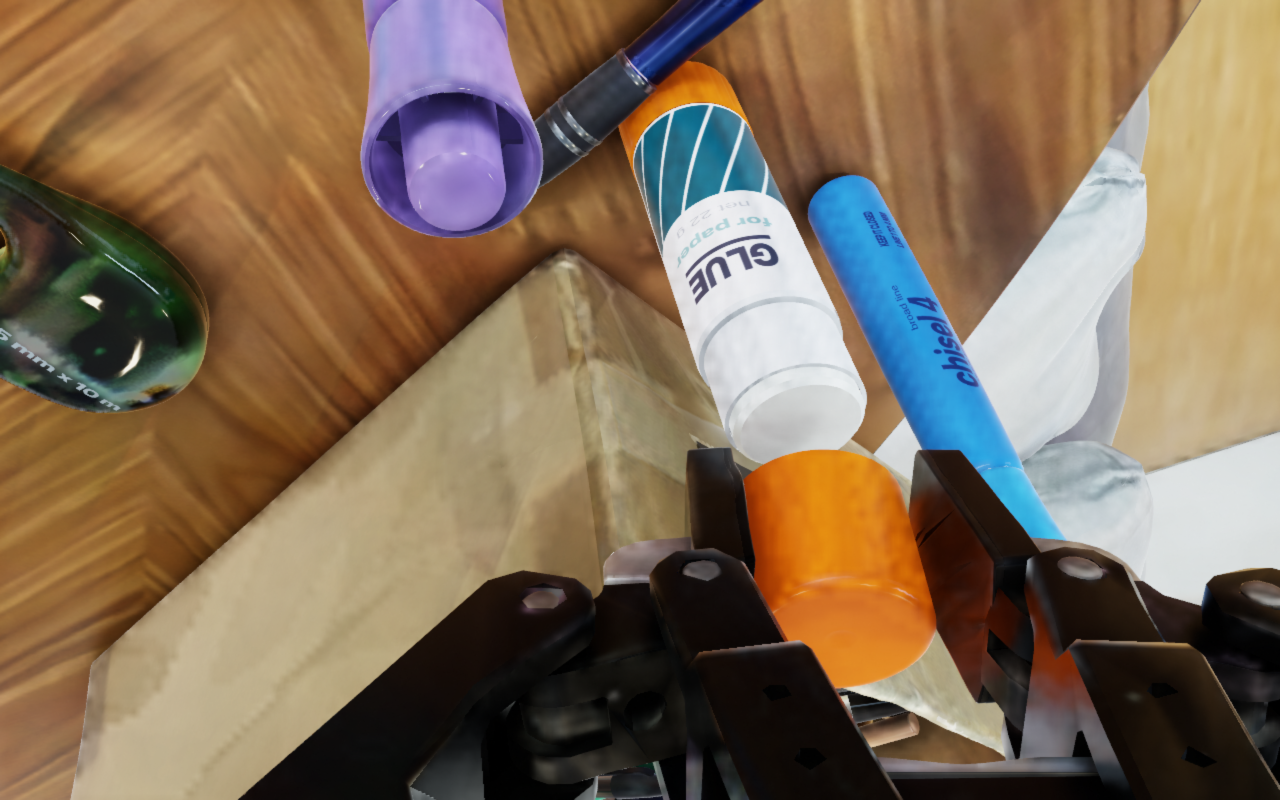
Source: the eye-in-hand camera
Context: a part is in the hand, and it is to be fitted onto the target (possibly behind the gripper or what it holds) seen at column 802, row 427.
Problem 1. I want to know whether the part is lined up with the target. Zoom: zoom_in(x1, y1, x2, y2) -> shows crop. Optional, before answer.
zoom_in(620, 310, 1050, 740)
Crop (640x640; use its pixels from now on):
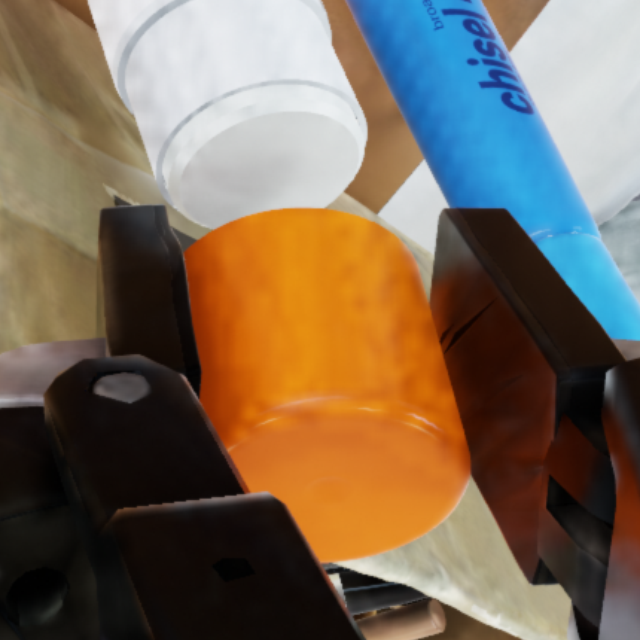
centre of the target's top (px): (271, 175)
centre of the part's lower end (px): (290, 294)
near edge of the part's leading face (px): (260, 208)
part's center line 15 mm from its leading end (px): (308, 406)
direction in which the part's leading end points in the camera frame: [0.00, -0.67, 0.74]
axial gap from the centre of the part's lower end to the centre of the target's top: 15.0 mm
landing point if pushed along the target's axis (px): (252, 190)
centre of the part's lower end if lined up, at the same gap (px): (311, 278)
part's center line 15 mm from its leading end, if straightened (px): (333, 411)
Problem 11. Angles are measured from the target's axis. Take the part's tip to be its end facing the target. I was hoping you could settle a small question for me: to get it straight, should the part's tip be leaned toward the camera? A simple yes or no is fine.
Yes
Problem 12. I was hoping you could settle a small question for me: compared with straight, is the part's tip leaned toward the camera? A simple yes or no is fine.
No
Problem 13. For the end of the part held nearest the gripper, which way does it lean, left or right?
left
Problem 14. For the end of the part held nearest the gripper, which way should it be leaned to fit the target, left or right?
right
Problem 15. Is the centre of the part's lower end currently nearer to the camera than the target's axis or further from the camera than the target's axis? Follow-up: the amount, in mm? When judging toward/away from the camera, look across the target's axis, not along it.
1.5 mm further
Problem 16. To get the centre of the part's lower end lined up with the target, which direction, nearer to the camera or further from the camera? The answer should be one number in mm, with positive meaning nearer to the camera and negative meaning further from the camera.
1.5
